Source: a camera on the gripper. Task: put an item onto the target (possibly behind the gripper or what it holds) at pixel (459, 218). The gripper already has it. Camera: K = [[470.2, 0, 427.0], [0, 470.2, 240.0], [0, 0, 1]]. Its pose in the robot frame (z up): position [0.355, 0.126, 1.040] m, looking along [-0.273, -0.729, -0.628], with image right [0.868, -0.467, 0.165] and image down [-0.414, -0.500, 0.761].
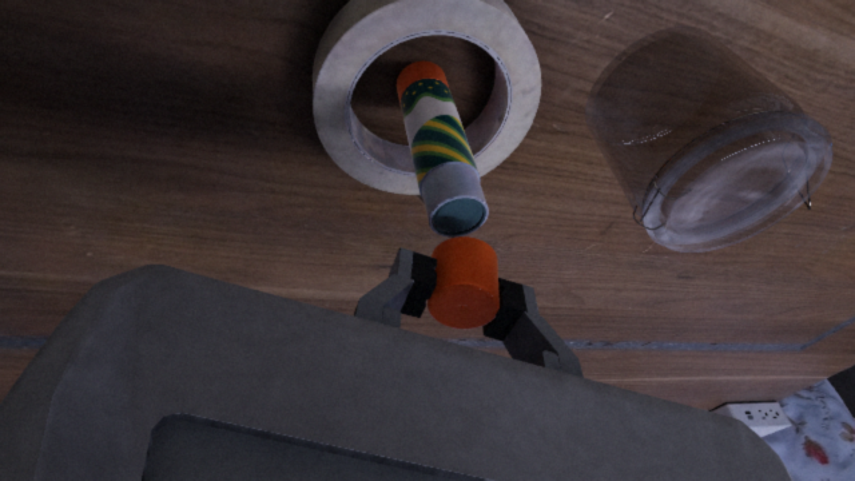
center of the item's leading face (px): (463, 260)
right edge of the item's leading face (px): (497, 256)
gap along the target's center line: 12.8 mm
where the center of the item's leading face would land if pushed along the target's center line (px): (457, 236)
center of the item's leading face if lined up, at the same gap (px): (465, 242)
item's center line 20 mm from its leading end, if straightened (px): (475, 303)

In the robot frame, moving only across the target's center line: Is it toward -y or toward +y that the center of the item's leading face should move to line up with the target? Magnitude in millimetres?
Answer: +y, 10.1 mm

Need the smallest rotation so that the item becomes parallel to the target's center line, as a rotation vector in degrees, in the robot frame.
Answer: [13, 9, 0]

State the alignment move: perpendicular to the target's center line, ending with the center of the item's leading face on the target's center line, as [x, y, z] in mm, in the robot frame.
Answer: [5.5, 10.1, 0.0]

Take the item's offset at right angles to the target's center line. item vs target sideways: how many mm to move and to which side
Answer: 2.7 mm, right

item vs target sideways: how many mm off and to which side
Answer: 2.7 mm, left

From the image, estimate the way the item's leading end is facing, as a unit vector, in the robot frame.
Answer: [0.15, -0.22, -0.96]

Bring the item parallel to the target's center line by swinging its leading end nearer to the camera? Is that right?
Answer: yes

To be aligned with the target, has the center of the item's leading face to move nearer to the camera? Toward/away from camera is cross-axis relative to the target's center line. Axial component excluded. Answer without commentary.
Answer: yes

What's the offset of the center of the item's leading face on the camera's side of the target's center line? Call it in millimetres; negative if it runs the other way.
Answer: -11.2

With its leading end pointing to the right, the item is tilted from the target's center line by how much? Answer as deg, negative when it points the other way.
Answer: 12

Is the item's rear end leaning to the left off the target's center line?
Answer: yes
